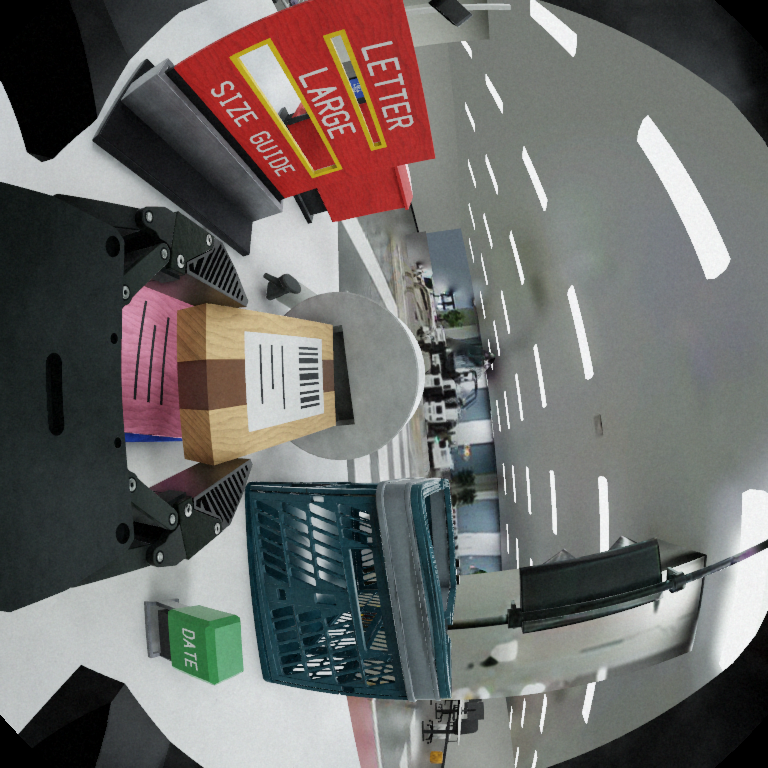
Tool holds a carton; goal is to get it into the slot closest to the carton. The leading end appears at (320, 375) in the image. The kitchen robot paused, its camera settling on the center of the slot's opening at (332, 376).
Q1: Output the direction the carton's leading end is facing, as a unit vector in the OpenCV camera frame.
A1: [0.36, -0.06, 0.93]
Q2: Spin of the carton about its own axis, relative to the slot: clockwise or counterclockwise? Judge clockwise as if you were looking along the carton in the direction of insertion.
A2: Clockwise
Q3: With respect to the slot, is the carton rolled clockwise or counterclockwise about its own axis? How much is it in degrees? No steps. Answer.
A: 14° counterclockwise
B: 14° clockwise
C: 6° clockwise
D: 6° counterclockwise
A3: C
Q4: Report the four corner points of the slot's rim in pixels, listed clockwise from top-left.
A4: (312, 330), (342, 324), (354, 424), (324, 427)
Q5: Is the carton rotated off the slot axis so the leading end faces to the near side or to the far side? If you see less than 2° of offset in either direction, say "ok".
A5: Near side
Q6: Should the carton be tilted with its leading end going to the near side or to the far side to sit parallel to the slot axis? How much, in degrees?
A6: 9° to the far side
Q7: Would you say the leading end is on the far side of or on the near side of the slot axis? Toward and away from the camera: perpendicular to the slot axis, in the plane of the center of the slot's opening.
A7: Far side
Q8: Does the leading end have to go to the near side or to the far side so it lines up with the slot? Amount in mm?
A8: 9.7 mm to the near side
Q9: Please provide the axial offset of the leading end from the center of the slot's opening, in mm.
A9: 4.7
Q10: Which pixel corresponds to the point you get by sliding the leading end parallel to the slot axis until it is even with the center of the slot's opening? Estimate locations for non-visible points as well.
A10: (322, 375)
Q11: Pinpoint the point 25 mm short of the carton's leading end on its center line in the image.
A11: (303, 376)
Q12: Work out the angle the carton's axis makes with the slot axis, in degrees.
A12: 9
